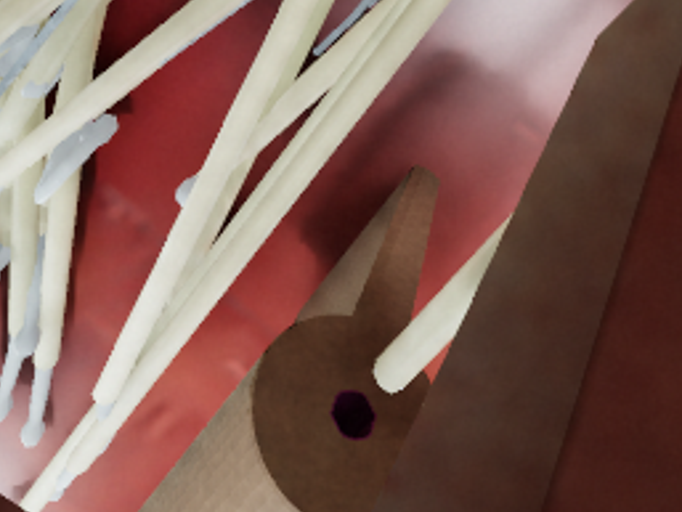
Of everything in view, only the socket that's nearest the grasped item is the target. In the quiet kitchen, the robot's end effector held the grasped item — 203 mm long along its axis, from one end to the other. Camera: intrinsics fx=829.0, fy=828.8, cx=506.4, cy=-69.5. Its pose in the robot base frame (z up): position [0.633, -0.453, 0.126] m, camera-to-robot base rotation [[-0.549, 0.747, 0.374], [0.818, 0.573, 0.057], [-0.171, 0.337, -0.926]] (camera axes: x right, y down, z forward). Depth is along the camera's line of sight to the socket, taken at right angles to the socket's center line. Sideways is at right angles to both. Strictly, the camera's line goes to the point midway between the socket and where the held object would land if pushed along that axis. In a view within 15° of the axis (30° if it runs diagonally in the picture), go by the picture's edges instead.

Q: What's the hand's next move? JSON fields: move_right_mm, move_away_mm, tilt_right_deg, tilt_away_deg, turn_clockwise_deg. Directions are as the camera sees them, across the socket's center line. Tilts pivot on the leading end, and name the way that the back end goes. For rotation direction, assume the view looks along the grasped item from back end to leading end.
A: {"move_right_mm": 0.1, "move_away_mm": -2.8, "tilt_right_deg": -1, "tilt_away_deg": 0, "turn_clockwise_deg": 0}
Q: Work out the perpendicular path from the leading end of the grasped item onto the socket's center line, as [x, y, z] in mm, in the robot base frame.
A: [0.0, -0.8, 2.7]
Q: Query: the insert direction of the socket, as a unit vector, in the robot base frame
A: [1.00, 0.00, 0.00]
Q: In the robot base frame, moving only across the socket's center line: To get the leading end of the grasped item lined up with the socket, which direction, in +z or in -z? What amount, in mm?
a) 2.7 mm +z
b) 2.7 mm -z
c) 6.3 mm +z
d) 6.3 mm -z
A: a
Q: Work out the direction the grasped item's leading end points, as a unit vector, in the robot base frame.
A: [1.00, -0.01, -0.01]
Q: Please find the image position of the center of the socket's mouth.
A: (353, 414)
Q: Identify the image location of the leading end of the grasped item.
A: (389, 374)
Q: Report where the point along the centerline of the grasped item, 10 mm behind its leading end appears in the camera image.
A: (428, 333)
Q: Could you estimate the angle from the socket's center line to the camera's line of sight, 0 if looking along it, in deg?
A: 39
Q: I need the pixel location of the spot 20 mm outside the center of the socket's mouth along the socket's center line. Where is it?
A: (429, 330)
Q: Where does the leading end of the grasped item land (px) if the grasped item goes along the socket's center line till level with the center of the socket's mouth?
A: (365, 400)
